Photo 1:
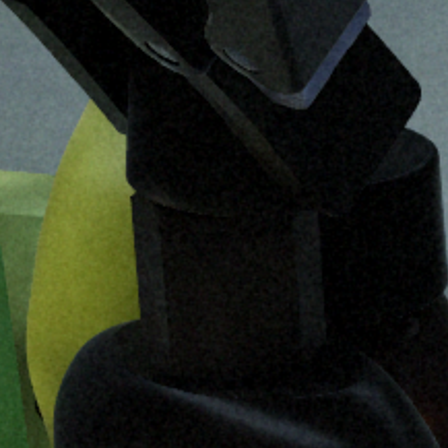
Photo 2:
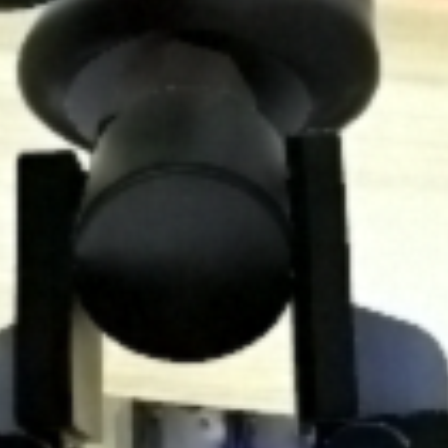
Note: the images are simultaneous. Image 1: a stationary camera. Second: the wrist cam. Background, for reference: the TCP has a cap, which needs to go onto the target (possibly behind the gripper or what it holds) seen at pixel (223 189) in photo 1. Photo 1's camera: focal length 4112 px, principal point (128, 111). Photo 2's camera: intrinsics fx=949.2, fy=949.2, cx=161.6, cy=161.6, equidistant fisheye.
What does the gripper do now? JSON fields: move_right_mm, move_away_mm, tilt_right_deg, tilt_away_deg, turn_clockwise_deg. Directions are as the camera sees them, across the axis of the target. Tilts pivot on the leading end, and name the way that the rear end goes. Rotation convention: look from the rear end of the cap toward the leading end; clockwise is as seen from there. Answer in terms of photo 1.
{"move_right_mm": -2.0, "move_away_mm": 3.3, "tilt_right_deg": -6, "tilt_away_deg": 2, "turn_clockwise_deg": 0}
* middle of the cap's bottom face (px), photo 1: (237, 180)
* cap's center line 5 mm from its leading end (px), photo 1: (239, 145)
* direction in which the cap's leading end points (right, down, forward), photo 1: [-0.04, 0.94, 0.33]
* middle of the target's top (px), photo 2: (166, 169)
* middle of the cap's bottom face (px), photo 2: (189, 180)
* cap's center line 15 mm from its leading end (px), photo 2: (186, 226)
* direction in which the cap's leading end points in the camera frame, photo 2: [0.06, -0.40, 0.91]
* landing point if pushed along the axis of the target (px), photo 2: (191, 173)
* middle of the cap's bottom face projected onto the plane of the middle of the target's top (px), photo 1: (238, 195)
